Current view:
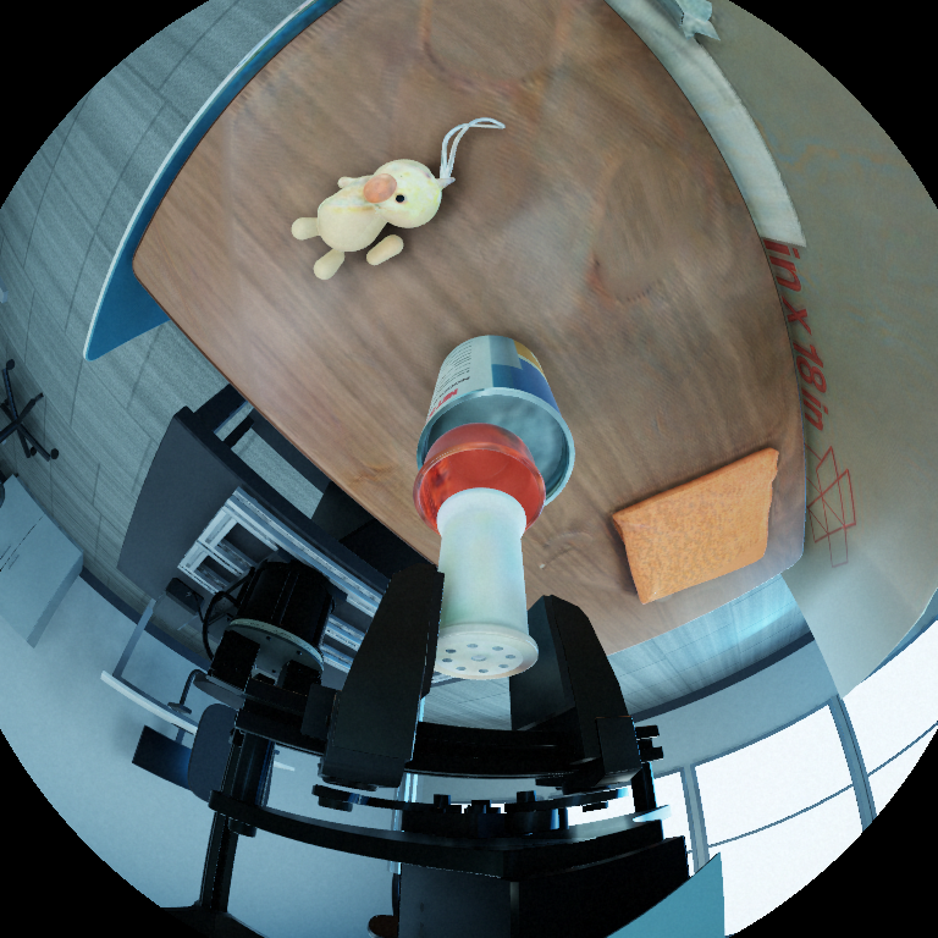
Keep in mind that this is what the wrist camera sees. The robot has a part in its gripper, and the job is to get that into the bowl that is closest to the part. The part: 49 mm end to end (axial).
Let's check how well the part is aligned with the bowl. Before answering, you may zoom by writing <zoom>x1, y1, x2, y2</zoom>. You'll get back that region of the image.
<zoom>300, 350, 670, 720</zoom>
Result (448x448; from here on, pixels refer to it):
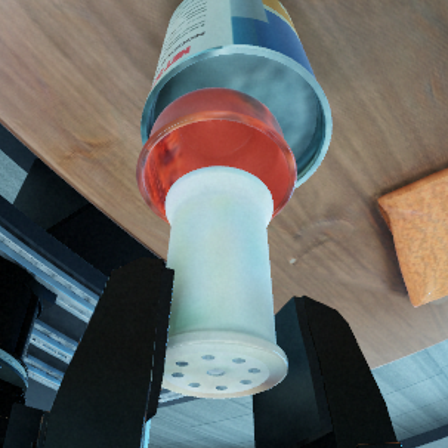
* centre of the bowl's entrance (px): (216, 182)
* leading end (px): (219, 206)
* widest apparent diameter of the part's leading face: 107 px
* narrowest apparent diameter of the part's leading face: 76 px
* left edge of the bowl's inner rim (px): (143, 182)
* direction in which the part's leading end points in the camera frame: [0.04, -0.60, 0.80]
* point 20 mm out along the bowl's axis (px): (215, 233)
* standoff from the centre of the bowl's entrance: 10.0 mm
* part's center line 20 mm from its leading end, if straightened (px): (218, 264)
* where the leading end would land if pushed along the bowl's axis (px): (219, 183)

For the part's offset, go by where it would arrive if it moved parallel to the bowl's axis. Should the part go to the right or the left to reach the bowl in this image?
The left

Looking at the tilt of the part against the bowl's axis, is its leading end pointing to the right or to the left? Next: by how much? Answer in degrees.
1° right

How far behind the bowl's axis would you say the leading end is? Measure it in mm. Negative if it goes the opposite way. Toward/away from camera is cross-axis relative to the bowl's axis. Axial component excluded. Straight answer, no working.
+0.1
